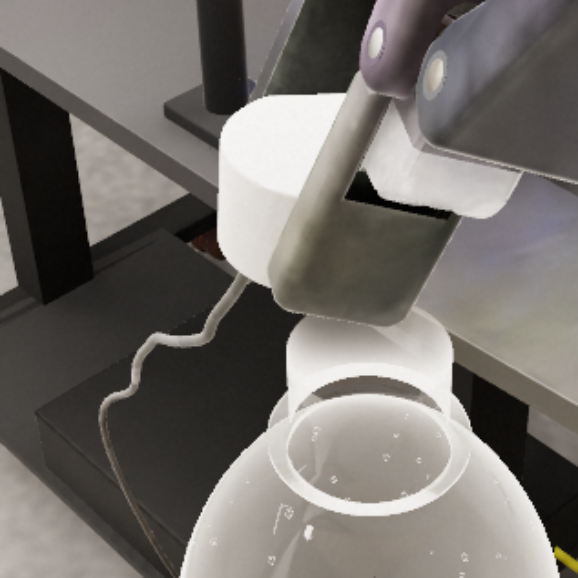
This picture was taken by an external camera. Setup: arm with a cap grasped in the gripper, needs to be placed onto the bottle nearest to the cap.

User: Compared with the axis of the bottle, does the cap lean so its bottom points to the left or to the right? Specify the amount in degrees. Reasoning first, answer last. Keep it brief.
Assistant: Bottom at (312, 235)
10 mm back along its center line: (316, 183)
If it were straight, that would be at (311, 183)
The difference has a component of 5.7 px to the right
At about 6.61 px/mm, that's 5.7 / 6.61 = 0.9 mm
Its back end leans asin(0.9 / 10) = 5° that way, so its bottom points to the left
Final answer: left, 5 degrees

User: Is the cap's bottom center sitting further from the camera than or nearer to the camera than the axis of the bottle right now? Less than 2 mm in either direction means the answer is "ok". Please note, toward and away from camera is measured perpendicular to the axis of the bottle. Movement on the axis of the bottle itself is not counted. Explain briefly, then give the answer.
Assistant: Bottom at (312, 235), bottle at (368, 430)
Gap along the axis ≈ 30.1 mm
Pushed straight on, it lands at (316, 375)
Its miss has a component of 54.8 px further from the camera
Scale that way ≈ 4.26 px/mm
Offset = 54.8 / 4.26 = 12.9 mm
Final answer: further
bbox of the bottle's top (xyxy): [266, 360, 471, 507]
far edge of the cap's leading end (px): (312, 181)
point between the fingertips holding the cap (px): (310, 239)
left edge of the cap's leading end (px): (217, 230)
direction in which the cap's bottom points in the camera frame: [-0.04, 0.77, 0.64]
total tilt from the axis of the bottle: 5 degrees
